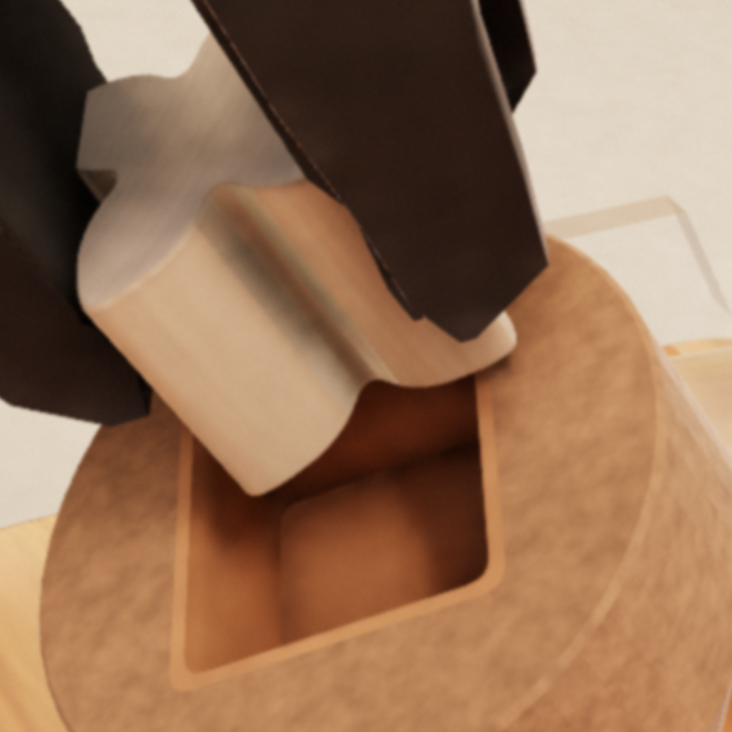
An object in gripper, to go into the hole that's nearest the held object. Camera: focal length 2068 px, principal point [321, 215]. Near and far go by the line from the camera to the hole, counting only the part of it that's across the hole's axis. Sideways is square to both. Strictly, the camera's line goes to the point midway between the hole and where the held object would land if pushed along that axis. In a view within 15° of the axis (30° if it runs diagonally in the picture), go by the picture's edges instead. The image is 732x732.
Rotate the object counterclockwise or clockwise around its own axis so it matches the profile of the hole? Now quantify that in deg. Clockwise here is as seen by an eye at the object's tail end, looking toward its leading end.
Clockwise, 14 degrees
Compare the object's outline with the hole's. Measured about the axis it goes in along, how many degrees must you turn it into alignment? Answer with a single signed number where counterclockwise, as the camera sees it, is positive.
-14 degrees
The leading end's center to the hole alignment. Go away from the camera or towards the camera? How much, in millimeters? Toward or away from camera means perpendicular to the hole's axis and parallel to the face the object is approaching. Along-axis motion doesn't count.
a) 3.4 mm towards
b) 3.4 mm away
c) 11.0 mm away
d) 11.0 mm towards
d
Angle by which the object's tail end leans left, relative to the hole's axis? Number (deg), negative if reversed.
-1
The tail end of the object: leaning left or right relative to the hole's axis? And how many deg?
Right, 1 degree
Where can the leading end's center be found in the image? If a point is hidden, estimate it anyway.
[349, 324]
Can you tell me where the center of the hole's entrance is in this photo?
[330, 489]
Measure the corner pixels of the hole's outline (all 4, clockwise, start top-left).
[189, 416], [468, 310], [497, 575], [184, 678]
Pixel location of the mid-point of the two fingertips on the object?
[299, 267]
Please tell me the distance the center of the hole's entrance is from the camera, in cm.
15.9 cm
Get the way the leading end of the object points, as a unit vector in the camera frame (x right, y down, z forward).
[0.46, 0.62, 0.63]
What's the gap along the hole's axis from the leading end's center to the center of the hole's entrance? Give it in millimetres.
1.7 mm
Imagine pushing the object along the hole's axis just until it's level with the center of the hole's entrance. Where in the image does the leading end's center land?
[359, 336]
